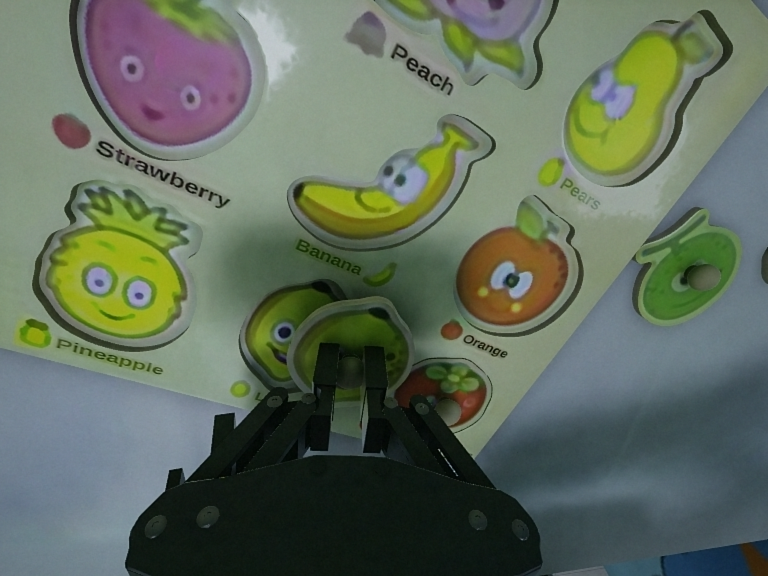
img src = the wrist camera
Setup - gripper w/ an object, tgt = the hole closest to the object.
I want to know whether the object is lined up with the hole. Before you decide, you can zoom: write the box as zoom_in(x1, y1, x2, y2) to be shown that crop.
zoom_in(150, 200, 520, 570)
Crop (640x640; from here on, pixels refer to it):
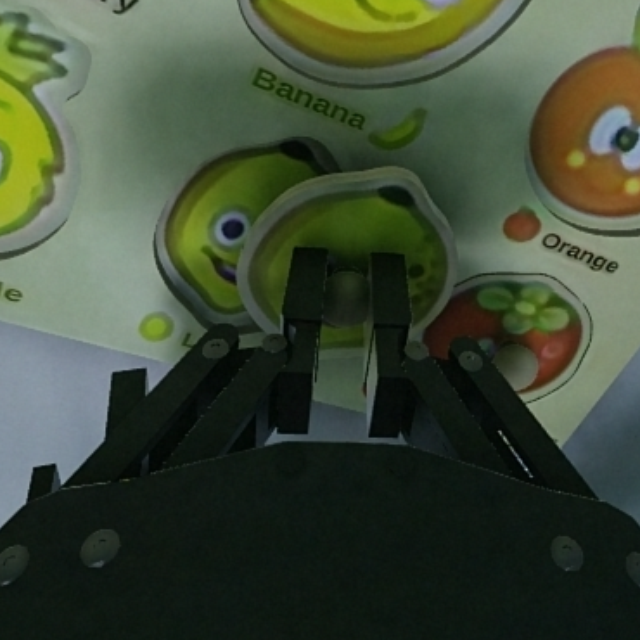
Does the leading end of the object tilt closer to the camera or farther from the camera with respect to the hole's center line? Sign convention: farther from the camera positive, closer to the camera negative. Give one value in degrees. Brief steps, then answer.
Leading end at (348, 266)
10 mm back along its center line: (347, 297)
If it were straight, that would be at (352, 293)
The difference has a component of 3.5 px farther from the camera
At about 3.75 px/mm, that's 3.5 / 3.75 = 0.9 mm
Its back end leans asin(0.9 / 10) = 5° that way, so its leading end points closer to the camera
So: -5
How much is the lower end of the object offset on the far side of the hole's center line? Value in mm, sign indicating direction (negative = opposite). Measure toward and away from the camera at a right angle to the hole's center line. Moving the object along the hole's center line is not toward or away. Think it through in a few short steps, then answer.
Leading end at (348, 266), hole at (265, 244)
Gap along the axis ≈ 11.2 mm
Pushed straight in, it lands at (344, 239)
Its miss has a component of 1.5 px farther from the camera
Scale that way ≈ 3.48 px/mm
Offset = 1.5 / 3.48 = 0.4 mm
So: 0.4
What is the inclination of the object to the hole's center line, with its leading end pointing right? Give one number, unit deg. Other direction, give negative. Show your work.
Leading end at (348, 266)
10 mm back along its center line: (347, 297)
If it were straight, that would be at (352, 293)
The difference has a component of 5.2 px left
At about 4.64 px/mm, that's 5.2 / 4.64 = 1.1 mm
Its back end leans asin(1.1 / 10) = 6° that way, so its leading end points right
So: 6
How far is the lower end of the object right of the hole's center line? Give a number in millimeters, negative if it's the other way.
18.9
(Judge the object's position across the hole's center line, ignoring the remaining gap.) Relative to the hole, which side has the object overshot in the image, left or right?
Right
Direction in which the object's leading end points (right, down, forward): [-0.05, -0.51, 0.86]
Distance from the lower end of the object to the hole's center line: 19.0 mm
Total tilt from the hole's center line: 8 degrees
